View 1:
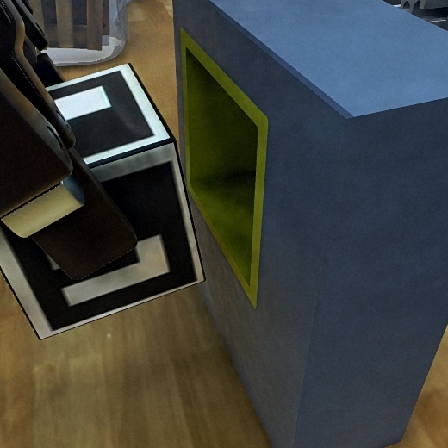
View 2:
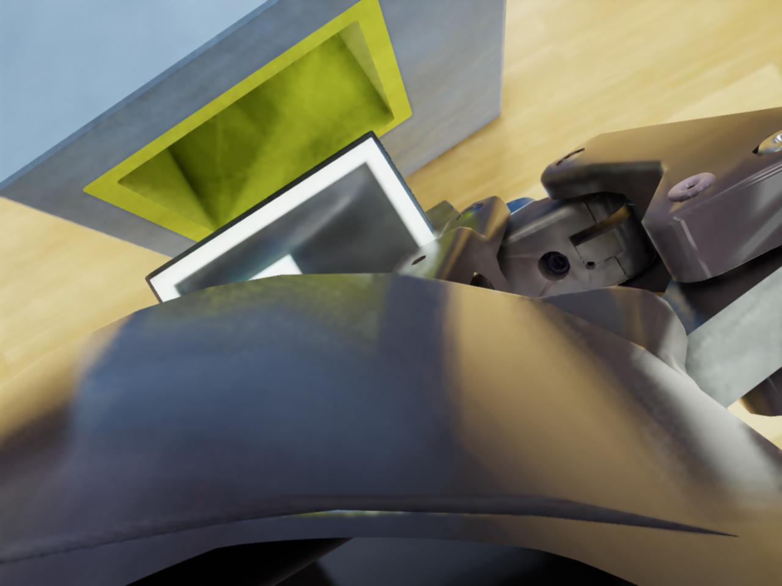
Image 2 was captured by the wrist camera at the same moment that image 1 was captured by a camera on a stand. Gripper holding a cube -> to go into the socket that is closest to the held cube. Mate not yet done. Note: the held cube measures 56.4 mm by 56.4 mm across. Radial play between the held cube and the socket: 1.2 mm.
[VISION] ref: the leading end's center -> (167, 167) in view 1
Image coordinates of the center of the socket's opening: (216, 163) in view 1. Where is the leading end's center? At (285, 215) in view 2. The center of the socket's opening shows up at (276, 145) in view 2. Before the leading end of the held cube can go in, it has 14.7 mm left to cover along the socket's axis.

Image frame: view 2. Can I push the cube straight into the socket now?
Not yet. Tilt the cube's back end 8 degrees nearer to the camera, pivoting on its leading end. Move the cube 7 mm to the right and 4 mm nearer to the camera. Then push it straight in.
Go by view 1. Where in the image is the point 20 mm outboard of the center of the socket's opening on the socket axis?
(158, 175)
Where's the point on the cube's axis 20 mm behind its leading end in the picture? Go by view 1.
(111, 186)
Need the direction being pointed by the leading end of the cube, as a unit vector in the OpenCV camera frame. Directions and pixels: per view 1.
[0.94, -0.31, 0.14]
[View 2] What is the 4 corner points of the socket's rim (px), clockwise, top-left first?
(115, 182), (357, 18), (394, 119), (220, 235)
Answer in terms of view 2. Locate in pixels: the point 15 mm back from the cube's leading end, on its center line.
(318, 267)
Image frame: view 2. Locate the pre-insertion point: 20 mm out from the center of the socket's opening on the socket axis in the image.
(319, 213)
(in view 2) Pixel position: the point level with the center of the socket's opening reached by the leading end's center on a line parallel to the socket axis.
(255, 166)
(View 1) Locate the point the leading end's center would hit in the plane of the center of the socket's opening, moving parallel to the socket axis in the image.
(208, 159)
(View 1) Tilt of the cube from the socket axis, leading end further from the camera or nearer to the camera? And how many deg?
nearer, 5 degrees
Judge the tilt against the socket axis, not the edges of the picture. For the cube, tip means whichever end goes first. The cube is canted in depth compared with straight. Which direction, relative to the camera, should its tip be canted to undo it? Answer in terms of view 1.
Away from the camera
